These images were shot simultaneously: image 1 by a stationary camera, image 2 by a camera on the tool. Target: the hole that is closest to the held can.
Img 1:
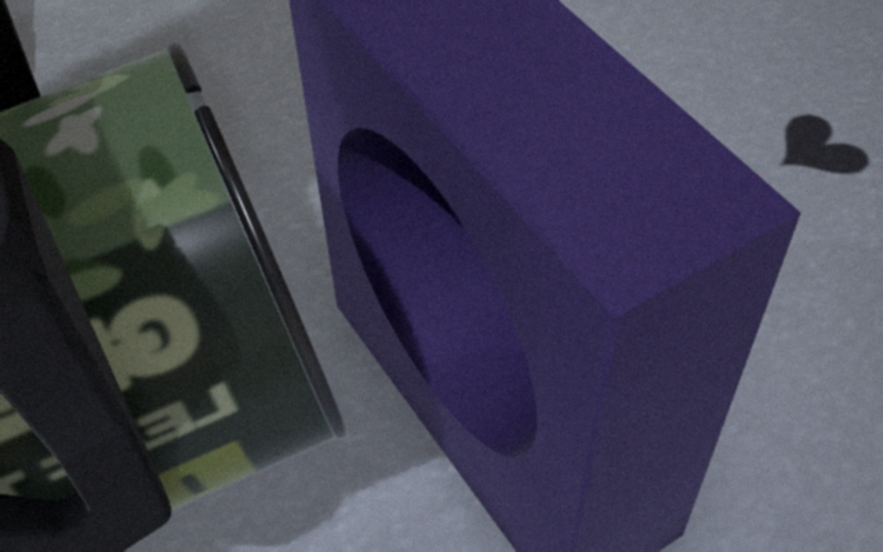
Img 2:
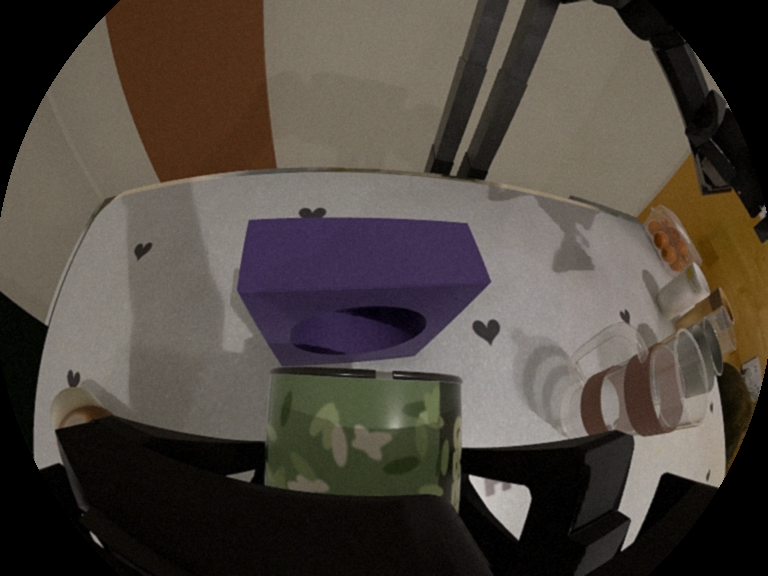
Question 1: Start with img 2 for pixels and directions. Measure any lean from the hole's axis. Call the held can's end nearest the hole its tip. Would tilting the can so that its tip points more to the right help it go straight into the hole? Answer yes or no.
no
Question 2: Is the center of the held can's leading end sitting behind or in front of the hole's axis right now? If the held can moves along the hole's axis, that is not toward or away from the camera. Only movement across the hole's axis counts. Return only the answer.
In front
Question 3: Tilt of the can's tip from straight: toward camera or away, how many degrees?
Toward, 5°
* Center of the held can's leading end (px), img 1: (265,240)
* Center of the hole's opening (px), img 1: (429,295)
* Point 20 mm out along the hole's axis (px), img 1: (344,340)
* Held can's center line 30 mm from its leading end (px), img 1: (101,308)
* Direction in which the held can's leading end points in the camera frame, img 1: [0.91, -0.39, 0.14]
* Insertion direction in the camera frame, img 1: [0.84, -0.44, 0.32]
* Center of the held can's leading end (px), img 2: (365,379)
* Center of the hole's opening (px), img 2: (358,335)
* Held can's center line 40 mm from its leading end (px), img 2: (362,478)
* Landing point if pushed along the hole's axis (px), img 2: (356,310)
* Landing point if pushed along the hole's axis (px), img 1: (411,171)
